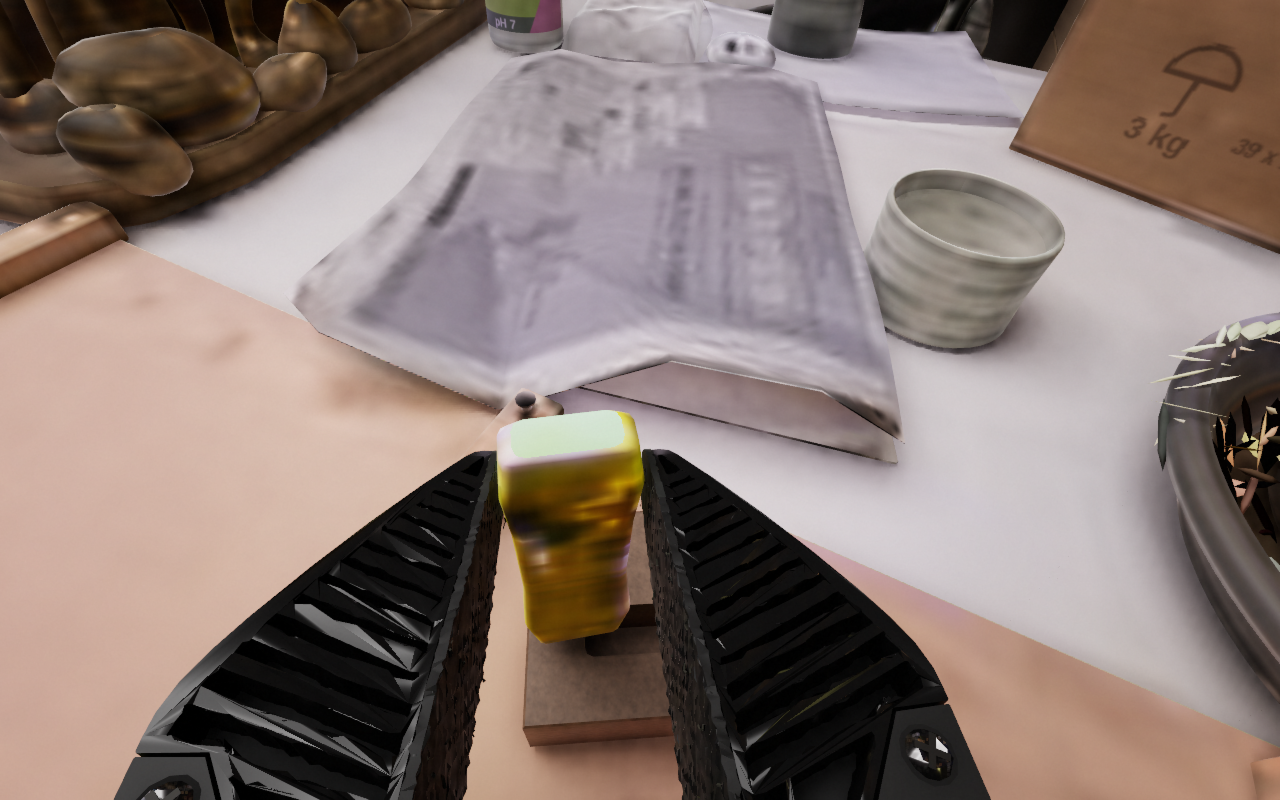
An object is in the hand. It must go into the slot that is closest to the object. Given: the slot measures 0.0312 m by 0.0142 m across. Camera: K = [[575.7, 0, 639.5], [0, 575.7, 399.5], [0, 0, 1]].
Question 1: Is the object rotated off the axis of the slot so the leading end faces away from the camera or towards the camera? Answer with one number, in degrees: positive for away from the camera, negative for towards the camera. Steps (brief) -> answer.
If it were straight, the object would be seen about 20° from end-on
It's seen about 15° from end-on
Its top leans 20 - 15 = 5° towards the camera, so its leading end points away from the camera
=> +5
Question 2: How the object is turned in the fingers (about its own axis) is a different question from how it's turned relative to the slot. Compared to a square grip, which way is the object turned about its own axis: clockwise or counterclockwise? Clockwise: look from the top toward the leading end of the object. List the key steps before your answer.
Across its leading end, its midline runs from (537, 629) to (617, 615)
Square in the fingers, that would run from (537, 624) to (618, 620)
So it's rolled about 7° counterclockwise
=> counterclockwise
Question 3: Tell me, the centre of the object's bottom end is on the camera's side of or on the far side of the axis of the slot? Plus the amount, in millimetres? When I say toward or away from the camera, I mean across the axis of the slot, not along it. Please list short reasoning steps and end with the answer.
Leading end at (578, 622), slot at (638, 628)
Gap along the axis ≈ 7.8 mm
Pushed straight in, it lands at (578, 632)
Its miss has a component of 6.4 px towards the camera
Scale that way ≈ 3.52 px/mm
Offset = 6.4 / 3.52 = 1.8 mm
=> camera's side, 1.8 mm
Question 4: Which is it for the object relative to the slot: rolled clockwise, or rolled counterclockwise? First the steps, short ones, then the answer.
Across its leading end, its midline runs from (537, 629) to (617, 615)
Matched to the slot, that would run from (537, 624) to (618, 620)
So it's rolled about 7° counterclockwise
=> counterclockwise
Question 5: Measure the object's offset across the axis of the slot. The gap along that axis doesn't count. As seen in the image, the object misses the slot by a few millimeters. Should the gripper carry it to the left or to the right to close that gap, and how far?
To the right, 17.1 mm
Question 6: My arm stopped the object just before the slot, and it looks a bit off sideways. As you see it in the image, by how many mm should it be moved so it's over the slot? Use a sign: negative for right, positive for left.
-17.1 mm
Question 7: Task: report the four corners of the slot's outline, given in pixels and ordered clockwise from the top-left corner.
(583, 607), (687, 601), (694, 650), (584, 657)
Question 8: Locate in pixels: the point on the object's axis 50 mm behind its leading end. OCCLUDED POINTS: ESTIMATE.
(574, 555)
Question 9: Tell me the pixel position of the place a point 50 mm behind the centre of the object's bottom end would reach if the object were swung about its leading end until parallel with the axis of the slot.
(573, 538)
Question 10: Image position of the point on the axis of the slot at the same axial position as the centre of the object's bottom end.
(639, 618)
